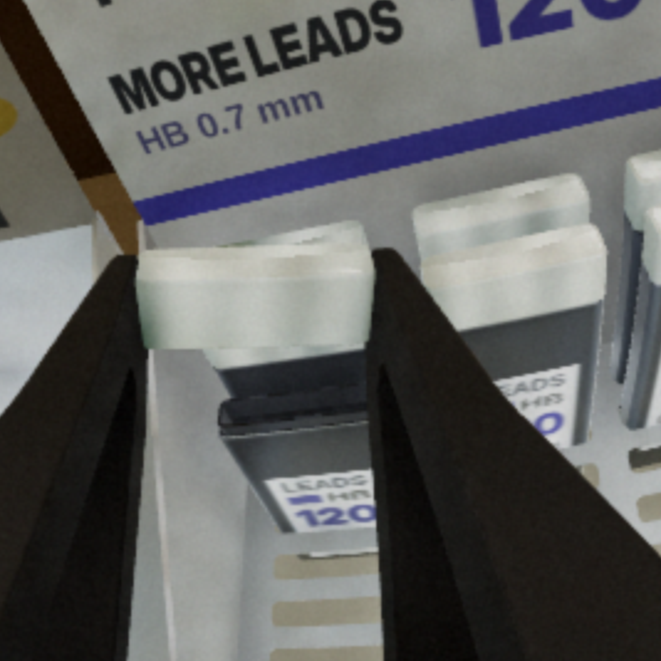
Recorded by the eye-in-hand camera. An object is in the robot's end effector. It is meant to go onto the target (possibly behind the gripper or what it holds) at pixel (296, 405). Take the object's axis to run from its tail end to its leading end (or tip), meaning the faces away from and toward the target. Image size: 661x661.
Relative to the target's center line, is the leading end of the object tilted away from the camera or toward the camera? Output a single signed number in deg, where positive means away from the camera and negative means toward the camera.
-6
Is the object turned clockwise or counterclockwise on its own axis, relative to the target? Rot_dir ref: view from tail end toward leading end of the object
Counterclockwise
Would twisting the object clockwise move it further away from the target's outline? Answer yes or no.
No
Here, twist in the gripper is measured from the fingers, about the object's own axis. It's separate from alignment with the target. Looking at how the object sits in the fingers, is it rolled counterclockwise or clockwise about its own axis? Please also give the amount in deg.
0 degrees
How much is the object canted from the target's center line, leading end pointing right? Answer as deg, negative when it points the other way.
-18
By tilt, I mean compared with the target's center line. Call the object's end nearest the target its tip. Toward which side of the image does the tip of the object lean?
Left
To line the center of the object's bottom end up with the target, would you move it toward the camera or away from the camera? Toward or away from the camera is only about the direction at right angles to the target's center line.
Away
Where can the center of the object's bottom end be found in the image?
(255, 330)
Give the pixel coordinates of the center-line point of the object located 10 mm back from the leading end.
(254, 272)
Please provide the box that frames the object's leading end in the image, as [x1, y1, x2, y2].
[140, 309, 372, 351]
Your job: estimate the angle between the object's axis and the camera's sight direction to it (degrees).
51 degrees
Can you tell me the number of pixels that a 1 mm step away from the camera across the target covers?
4.4
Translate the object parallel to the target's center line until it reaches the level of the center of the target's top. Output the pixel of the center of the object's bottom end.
(308, 446)
